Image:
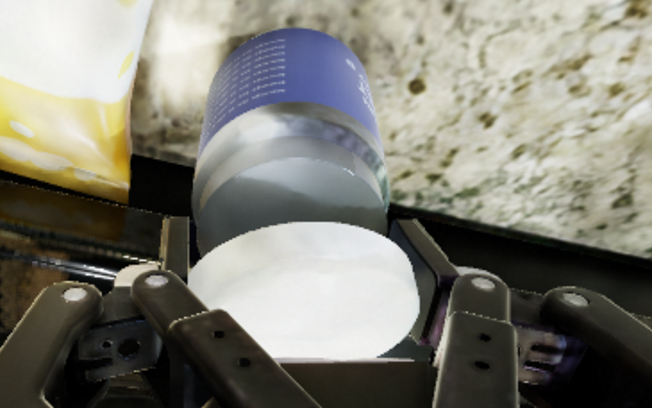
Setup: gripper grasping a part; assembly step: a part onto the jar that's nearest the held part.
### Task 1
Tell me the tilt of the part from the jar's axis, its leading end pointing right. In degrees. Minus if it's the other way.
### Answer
-3.8

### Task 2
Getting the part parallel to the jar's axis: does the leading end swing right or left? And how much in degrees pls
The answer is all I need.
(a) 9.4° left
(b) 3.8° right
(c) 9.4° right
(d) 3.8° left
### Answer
b

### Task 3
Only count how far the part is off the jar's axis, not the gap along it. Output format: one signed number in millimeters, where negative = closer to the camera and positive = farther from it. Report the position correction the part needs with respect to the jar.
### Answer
-4

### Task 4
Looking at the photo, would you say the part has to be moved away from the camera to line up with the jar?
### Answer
No

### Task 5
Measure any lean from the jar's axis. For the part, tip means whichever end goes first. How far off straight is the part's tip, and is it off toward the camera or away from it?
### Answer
9.2°, toward the camera
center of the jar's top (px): (289, 241)
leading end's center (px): (294, 297)
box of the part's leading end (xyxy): [181, 220, 411, 350]
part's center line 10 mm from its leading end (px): (298, 326)
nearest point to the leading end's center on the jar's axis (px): (291, 286)
